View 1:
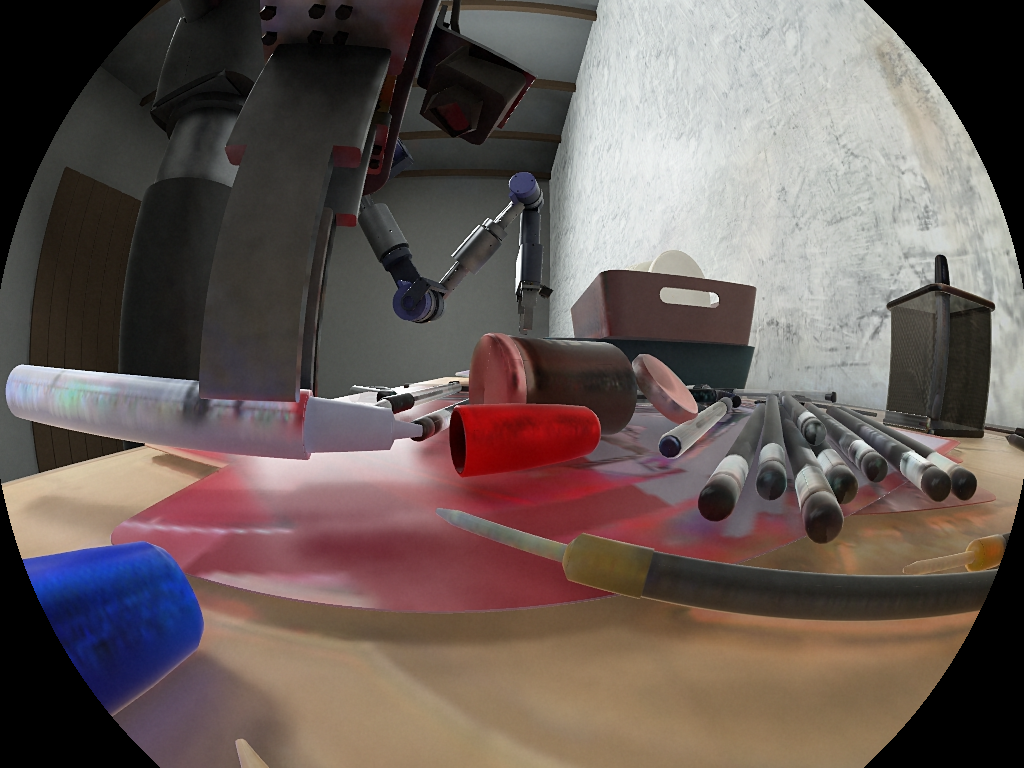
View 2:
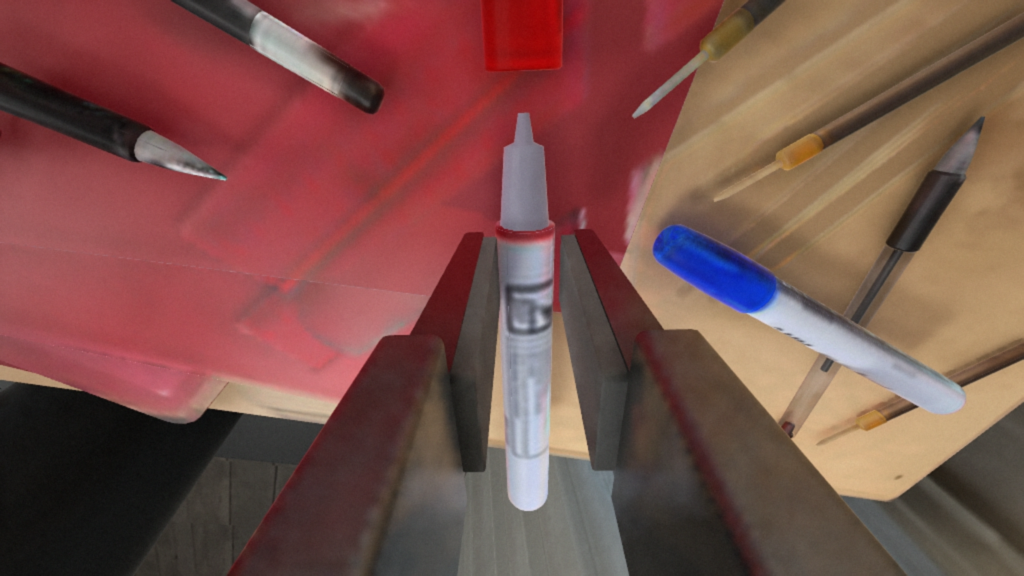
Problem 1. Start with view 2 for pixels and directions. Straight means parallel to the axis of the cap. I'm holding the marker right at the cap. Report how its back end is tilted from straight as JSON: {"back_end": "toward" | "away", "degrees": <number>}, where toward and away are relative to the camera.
{"back_end": "toward", "degrees": 4.7}
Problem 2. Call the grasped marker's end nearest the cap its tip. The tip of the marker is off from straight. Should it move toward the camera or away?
toward
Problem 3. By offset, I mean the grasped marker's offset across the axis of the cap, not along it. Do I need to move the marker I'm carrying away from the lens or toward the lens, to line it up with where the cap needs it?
I need to move it away from the lens.
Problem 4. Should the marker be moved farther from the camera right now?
Yes
